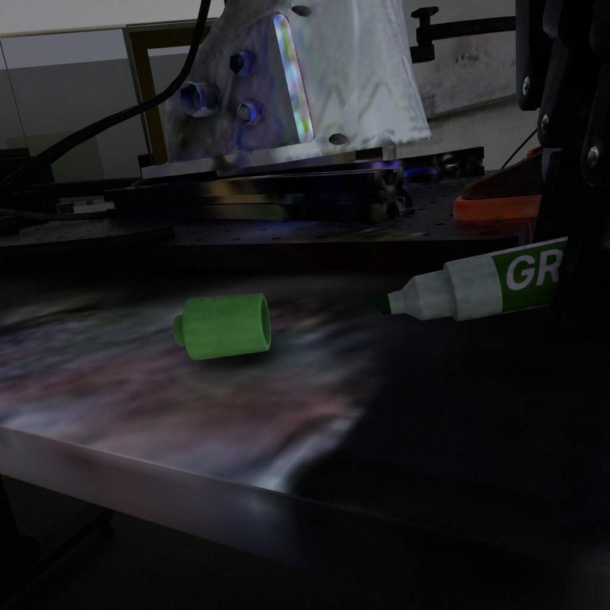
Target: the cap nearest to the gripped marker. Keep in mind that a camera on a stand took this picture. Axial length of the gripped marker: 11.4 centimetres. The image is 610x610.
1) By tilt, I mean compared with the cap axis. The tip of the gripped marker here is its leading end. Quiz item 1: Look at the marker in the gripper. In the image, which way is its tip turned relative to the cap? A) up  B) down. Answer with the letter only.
B
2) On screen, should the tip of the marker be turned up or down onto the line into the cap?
up
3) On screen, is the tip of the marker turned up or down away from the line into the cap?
down
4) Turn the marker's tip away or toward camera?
toward
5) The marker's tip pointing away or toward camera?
away
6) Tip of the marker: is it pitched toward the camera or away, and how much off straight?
Away, 3°
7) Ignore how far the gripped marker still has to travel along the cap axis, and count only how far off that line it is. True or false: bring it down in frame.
True
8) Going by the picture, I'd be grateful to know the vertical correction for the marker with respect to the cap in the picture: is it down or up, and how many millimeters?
Down, 1.5 mm
